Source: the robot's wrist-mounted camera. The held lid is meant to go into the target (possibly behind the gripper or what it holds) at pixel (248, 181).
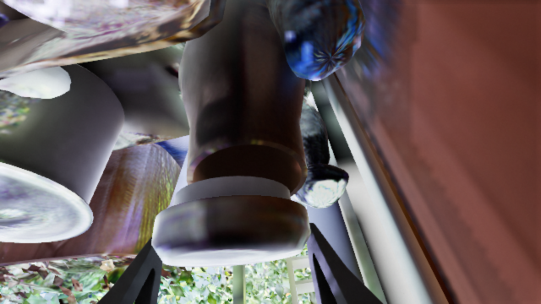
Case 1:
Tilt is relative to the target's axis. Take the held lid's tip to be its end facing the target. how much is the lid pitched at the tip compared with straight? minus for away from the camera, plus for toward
+11°
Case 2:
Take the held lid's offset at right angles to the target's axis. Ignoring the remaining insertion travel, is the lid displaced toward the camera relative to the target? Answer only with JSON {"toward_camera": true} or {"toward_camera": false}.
{"toward_camera": true}
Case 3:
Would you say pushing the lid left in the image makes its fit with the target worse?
Yes
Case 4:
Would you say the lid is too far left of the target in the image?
Yes
